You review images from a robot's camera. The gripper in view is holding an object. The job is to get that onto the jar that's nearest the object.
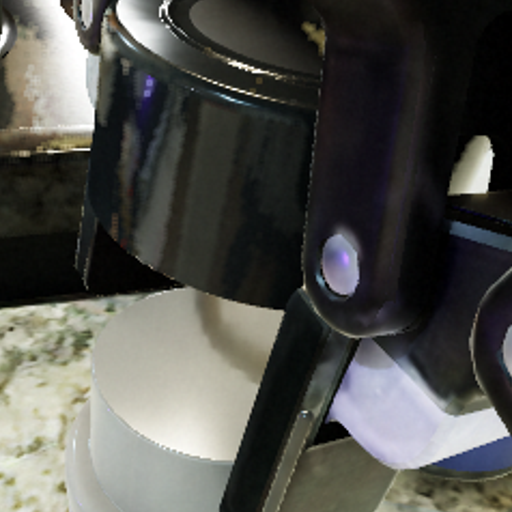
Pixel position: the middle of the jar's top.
[222, 362]
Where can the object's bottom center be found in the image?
[264, 203]
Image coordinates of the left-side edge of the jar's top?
[93, 342]
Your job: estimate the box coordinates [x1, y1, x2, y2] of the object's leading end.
[88, 125, 441, 314]
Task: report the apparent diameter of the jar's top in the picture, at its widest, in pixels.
264 px
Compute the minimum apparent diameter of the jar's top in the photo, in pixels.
176 px
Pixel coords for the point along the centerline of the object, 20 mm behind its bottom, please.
[304, 46]
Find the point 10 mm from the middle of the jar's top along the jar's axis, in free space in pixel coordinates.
[230, 309]
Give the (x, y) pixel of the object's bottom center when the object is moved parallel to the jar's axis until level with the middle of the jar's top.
[238, 362]
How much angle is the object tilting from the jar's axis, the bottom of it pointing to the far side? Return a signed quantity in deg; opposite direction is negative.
-1
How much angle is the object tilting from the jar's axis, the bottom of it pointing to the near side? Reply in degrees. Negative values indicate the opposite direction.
+1
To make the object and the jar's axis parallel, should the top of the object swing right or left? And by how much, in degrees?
left, 4°
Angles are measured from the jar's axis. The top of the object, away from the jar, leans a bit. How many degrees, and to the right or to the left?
4° to the right
